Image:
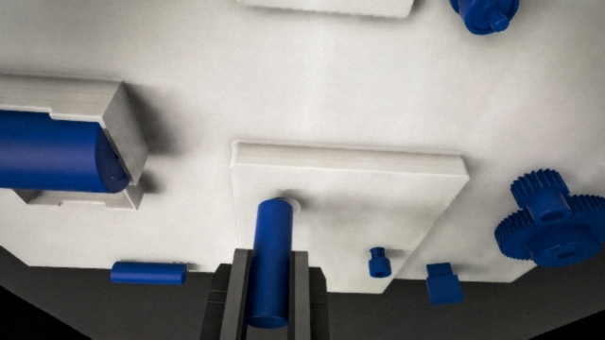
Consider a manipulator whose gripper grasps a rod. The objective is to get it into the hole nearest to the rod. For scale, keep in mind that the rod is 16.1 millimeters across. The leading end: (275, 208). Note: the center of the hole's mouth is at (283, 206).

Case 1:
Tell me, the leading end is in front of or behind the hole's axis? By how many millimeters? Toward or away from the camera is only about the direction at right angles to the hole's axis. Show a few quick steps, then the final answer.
Leading end at (275, 208), hole at (283, 206)
Gap along the axis ≈ 7.6 mm
Pushed straight in, it lands at (276, 194)
Its miss has a component of 12.0 px toward the viewer
Scale that way ≈ 1.15 px/mm
Offset = 12.0 / 1.15 = 10.4 mm
Answer: In front, 10.4 mm
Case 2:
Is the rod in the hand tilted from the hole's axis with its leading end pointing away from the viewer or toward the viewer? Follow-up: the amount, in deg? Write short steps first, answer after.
Leading end at (275, 208)
30 mm back along its center line: (270, 271)
If it were straight, that would be at (271, 272)
The difference has a component of 0.1 px toward the viewer
At about 0.98 px/mm, that's 0.1 / 0.98 = 0.1 mm
Its back end leans asin(0.1 / 30) = 0° that way
Answer: 0°
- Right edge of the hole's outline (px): (300, 207)
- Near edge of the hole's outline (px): (283, 197)
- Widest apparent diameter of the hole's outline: 34 px
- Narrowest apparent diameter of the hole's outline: 18 px
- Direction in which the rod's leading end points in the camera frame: [0.02, -0.78, 0.63]
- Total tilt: 1°
